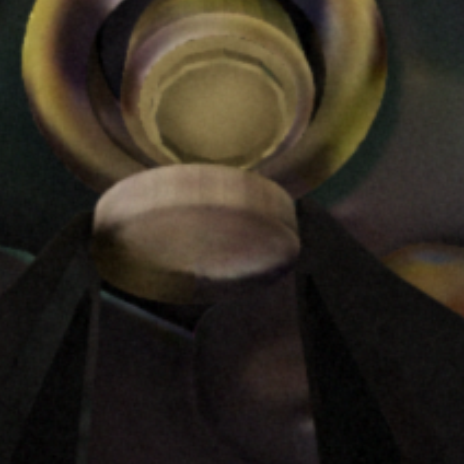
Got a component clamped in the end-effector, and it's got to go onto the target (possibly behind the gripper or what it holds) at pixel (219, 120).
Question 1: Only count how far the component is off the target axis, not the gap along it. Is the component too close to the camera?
No.
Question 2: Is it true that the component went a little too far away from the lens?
Yes
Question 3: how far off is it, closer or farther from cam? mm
farther, 1.7 mm
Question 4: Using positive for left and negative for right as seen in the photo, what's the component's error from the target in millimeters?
+6.5 mm
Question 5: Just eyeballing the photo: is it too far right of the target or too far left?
It's too far left.
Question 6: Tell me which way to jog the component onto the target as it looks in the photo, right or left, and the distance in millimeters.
Right, 6.5 millimeters
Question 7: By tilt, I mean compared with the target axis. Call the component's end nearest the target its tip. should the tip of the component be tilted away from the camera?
yes
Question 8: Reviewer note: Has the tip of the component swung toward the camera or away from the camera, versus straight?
The tip has swung 15° toward the camera.
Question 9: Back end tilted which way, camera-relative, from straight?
Away from the camera.
